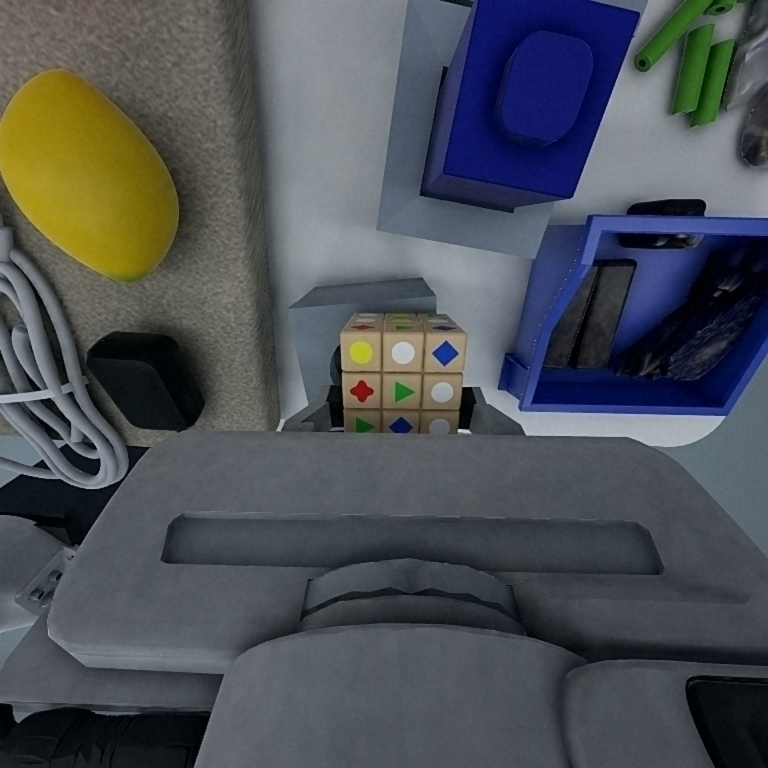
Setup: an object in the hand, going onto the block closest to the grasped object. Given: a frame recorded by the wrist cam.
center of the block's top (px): (368, 371)
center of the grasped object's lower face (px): (399, 357)
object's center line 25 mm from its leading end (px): (400, 370)
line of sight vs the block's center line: 24 degrees
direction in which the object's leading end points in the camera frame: [0.02, -0.36, 0.93]
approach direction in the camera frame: [0.01, -0.44, 0.90]
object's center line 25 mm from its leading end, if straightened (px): (400, 374)
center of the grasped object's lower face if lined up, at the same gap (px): (368, 373)
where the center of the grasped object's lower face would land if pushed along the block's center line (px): (399, 355)

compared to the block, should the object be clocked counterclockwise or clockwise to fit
counterclockwise

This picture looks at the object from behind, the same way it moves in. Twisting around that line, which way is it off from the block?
Clockwise.

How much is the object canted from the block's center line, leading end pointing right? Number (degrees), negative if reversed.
1

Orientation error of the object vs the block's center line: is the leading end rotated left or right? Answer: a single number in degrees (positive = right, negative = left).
1

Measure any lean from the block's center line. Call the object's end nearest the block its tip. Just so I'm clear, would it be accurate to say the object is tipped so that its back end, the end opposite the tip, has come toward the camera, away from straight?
Yes

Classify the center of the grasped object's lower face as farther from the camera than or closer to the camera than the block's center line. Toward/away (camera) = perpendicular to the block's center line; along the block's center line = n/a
closer
